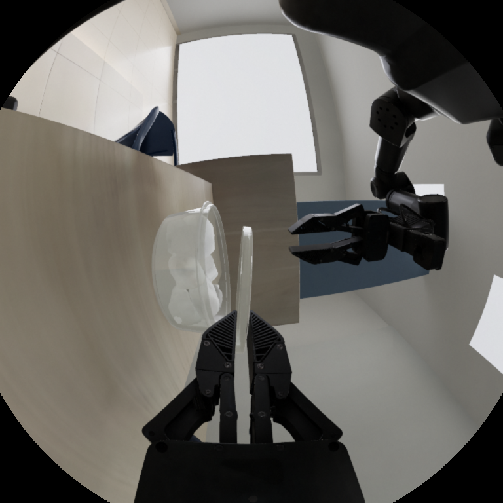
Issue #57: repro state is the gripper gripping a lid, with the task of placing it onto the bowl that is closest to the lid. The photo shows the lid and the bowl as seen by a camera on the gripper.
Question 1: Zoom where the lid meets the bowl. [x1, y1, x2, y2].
[100, 150, 400, 450]
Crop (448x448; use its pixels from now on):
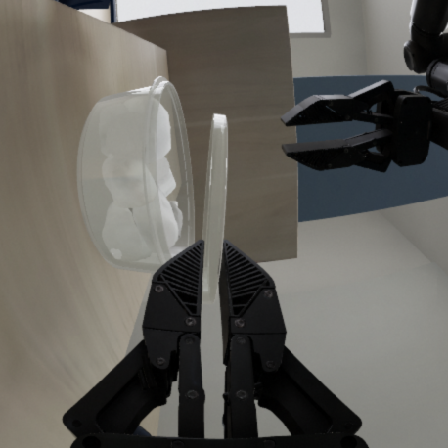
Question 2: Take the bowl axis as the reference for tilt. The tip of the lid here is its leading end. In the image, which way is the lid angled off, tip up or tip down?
Tip up
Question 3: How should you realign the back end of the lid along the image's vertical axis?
Tilt it up
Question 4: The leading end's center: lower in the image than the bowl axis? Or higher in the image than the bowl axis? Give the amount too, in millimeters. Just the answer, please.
24.5 mm lower
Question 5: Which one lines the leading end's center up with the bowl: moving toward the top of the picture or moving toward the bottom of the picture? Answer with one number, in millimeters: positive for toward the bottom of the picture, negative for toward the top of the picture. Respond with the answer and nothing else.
-24.5
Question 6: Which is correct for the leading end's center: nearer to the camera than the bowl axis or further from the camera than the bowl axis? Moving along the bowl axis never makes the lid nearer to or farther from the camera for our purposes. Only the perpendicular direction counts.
further
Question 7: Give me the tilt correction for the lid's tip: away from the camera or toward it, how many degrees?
Away from the camera, 6°
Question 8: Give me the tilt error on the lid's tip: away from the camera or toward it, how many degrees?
Toward the camera, 6°
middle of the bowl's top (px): (180, 179)
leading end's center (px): (205, 208)
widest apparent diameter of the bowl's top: 198 px
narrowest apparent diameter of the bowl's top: 36 px
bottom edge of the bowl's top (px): (189, 276)
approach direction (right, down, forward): [-1.00, 0.09, 0.00]
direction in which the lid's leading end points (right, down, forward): [-0.99, -0.08, -0.07]
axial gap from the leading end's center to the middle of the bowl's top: 15.2 mm
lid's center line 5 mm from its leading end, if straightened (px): (211, 208)
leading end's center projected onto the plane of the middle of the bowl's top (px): (187, 210)
